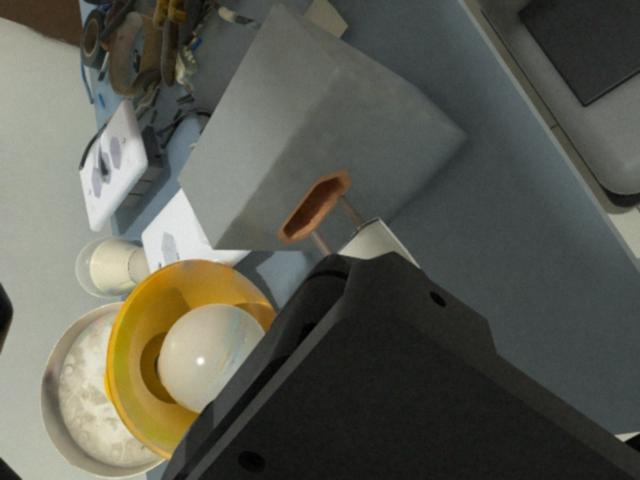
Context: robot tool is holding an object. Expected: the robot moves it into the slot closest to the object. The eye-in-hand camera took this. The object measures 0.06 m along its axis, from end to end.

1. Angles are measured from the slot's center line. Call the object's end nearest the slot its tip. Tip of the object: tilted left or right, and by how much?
Left by 2°
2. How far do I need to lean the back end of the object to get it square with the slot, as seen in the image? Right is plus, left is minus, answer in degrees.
-2°
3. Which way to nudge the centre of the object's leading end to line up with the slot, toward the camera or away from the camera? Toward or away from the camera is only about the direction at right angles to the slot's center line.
away
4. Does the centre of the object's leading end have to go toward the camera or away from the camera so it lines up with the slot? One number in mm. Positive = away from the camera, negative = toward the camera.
5.5
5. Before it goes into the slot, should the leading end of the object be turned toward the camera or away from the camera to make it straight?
away
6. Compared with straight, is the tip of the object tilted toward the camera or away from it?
The tip is tilted 2° toward the camera.
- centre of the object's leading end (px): (325, 214)
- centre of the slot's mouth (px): (313, 209)
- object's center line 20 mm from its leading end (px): (352, 249)
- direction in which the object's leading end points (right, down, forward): [-0.54, -0.72, 0.44]
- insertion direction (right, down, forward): [-0.49, -0.74, 0.46]
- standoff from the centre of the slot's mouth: 8.6 mm
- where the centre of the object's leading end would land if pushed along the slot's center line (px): (315, 200)
